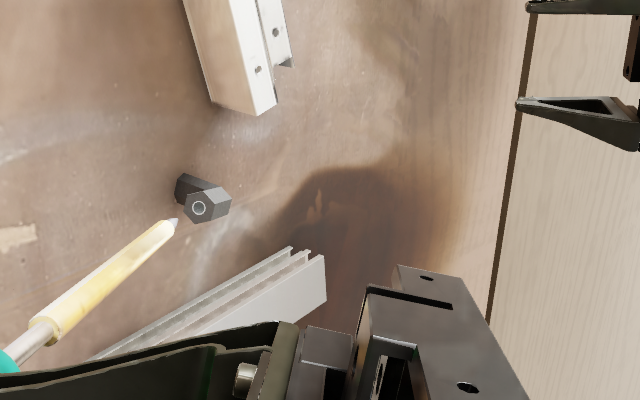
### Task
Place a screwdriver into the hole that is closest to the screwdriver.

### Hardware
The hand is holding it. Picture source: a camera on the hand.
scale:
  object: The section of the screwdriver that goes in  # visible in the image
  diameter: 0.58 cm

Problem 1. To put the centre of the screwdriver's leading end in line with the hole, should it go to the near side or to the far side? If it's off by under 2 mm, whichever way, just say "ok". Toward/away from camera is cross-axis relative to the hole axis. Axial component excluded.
ok

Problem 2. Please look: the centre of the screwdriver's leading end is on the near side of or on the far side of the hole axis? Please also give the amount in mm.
near side, 1.3 mm

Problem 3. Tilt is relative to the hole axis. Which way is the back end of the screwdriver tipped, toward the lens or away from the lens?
Toward the lens

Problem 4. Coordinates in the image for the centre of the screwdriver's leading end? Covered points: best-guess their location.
(176, 219)

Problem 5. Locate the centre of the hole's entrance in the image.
(198, 207)

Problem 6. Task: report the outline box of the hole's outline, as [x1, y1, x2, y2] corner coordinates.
[193, 202, 204, 213]

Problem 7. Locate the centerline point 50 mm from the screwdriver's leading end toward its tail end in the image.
(151, 240)

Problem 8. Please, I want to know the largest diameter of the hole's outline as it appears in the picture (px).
12 px

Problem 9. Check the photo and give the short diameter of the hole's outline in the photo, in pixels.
11 px

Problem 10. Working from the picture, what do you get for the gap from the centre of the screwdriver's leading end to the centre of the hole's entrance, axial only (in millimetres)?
37.2 mm

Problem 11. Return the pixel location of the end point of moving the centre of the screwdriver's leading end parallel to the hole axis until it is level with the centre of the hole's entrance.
(202, 211)
